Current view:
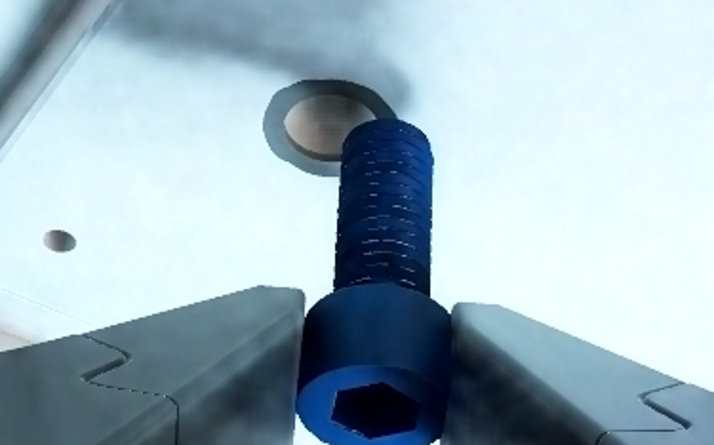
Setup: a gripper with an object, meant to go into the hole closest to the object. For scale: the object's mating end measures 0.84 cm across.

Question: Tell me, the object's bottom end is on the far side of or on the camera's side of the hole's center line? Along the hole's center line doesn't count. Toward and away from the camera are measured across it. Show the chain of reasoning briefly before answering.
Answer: Leading end at (388, 149), hole at (331, 128)
Gap along the axis ≈ 5.3 mm
Pushed straight in, it lands at (389, 108)
Its miss has a component of 23.6 px towards the camera
Scale that way ≈ 7.73 px/mm
Offset = 23.6 / 7.73 = 3.1 mm
So: camera's side
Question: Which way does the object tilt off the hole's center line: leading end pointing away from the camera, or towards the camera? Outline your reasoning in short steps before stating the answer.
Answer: If it were straight, the object would be seen about 45° from end-on
It's seen about 48° from end-on
Its back end leans 48 - 45 = 3° away from the camera, so its leading end points towards the camera
So: towards
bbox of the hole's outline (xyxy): [283, 94, 378, 161]
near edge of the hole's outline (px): (332, 94)
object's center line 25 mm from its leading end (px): (376, 381)
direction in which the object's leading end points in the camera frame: [0.02, -0.73, 0.68]
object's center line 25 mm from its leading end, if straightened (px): (381, 373)
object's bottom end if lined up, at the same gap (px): (328, 170)
